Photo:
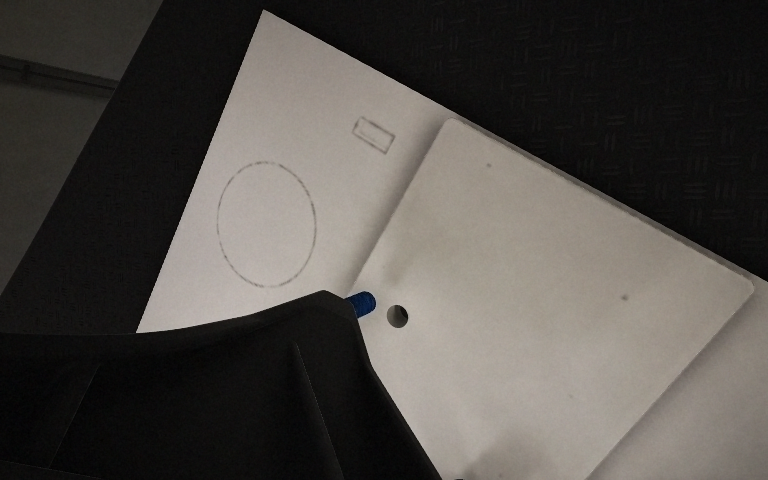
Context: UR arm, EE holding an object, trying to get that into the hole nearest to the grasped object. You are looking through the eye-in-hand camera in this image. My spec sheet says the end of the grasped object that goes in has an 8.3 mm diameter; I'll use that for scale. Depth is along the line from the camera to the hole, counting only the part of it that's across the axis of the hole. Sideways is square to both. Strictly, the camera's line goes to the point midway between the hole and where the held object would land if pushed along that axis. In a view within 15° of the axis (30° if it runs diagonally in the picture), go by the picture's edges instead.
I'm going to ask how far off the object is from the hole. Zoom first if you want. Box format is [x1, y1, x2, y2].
[320, 220, 430, 330]
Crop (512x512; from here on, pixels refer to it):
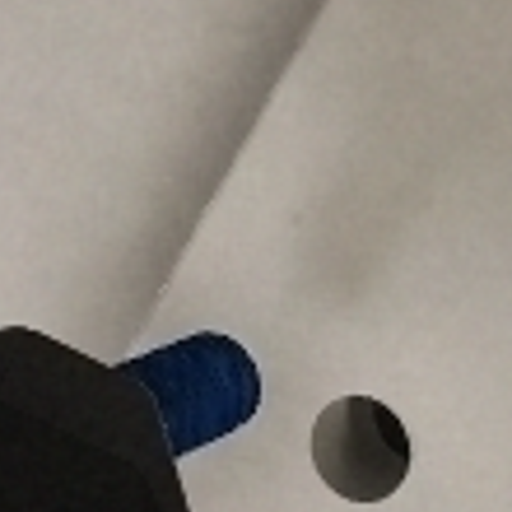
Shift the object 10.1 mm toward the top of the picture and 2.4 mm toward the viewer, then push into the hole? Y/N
No. That move goes the wrong way. Tilt the object's tail end 4° toward the viewer, pivoting on its leading end. Move the object 10.1 mm toward the bottom of the picture and 2.4 mm toward the viewer. Then slide it straight in.
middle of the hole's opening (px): (358, 449)
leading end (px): (216, 381)
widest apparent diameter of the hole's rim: 109 px
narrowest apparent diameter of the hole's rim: 95 px
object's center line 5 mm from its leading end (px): (183, 396)
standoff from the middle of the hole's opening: 12.2 mm
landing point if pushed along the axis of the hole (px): (282, 352)
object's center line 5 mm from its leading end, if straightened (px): (186, 394)
